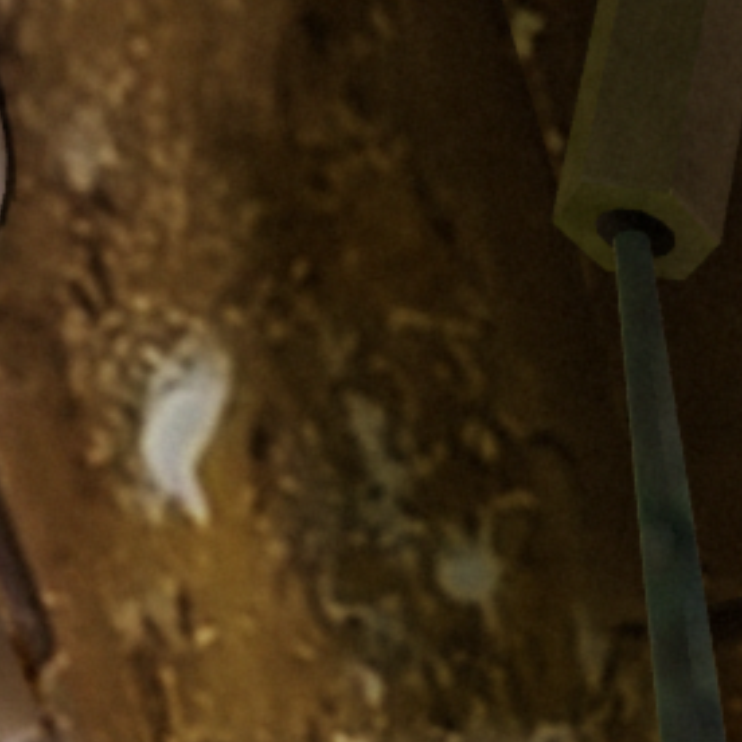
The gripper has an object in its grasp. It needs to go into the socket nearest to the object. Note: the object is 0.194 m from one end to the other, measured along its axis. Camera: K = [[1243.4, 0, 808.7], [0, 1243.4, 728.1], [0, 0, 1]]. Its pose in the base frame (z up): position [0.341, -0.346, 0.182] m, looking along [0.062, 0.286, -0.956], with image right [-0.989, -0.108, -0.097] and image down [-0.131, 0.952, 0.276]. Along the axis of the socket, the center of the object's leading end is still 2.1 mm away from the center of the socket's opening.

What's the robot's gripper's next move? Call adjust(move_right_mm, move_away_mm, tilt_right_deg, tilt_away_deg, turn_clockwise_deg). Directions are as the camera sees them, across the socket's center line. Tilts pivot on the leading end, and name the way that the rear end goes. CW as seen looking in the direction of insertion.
adjust(0.3, 2.1, -16, 1, 0)
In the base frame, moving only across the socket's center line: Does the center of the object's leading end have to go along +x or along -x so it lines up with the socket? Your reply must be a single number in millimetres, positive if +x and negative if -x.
0.3
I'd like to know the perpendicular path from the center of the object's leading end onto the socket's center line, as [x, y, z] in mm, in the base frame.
[0.3, 1.0, -1.8]
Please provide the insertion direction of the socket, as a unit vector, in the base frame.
[0.00, -0.87, -0.49]
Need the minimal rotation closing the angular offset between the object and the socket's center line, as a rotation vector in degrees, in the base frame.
[4, 8, -14]
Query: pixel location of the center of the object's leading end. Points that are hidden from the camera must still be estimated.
(631, 239)
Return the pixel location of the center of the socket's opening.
(635, 233)
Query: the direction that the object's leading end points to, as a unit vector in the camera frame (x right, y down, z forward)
[-0.14, -0.98, 0.16]
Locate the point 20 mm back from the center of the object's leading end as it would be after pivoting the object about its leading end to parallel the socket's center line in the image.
(595, 425)
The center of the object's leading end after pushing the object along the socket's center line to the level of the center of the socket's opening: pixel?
(635, 221)
